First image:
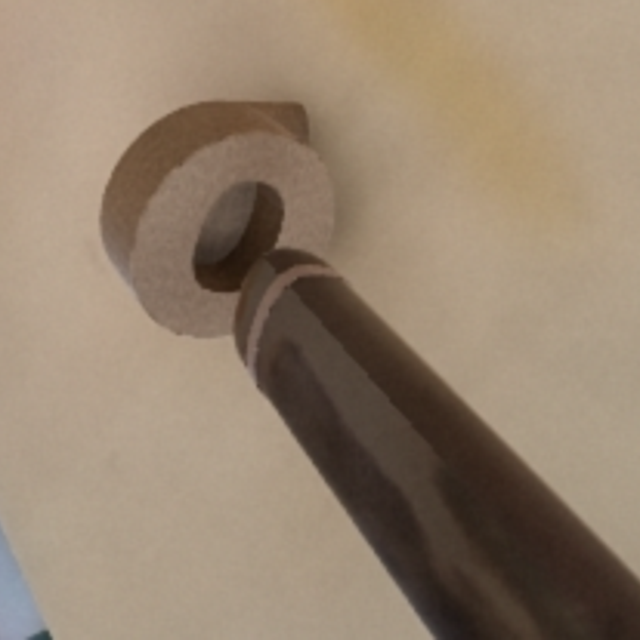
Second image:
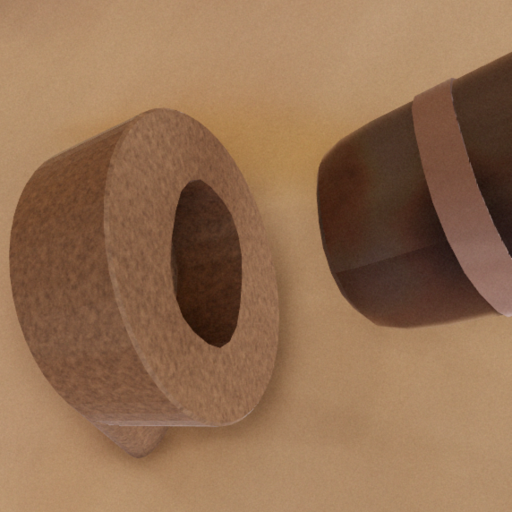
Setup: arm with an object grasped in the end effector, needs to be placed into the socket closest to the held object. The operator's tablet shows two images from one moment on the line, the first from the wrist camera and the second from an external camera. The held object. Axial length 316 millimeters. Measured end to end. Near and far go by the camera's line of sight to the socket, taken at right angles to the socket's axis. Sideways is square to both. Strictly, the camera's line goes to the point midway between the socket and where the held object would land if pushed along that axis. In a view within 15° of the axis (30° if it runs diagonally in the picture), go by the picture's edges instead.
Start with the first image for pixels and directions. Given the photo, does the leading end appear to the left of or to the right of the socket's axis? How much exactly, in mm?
left, 4.5 mm
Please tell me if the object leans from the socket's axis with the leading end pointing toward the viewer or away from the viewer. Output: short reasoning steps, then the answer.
Leading end at (275, 300)
50 mm back along its center line: (371, 417)
If it were straight, that would be at (398, 431)
The difference has a component of 26.2 px toward the viewer
At about 3.21 px/mm, that's 26.2 / 3.21 = 8.2 mm
Its rear end leans asin(8.2 / 50) = 9° that way, so its leading end points away from the viewer
So: away
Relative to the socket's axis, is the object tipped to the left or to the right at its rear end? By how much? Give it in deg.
left, 2 deg
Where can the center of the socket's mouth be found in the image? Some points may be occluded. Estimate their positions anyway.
(239, 237)
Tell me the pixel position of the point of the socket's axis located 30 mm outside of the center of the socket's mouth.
(296, 296)
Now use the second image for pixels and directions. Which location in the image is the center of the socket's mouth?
(209, 260)
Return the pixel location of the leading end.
(350, 238)
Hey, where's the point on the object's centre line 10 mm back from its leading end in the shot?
(422, 213)
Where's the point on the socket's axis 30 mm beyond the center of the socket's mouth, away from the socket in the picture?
(384, 221)
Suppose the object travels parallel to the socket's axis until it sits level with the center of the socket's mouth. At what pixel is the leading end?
(200, 270)
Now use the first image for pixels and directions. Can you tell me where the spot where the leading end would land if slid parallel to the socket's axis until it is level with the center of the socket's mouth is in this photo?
(227, 249)
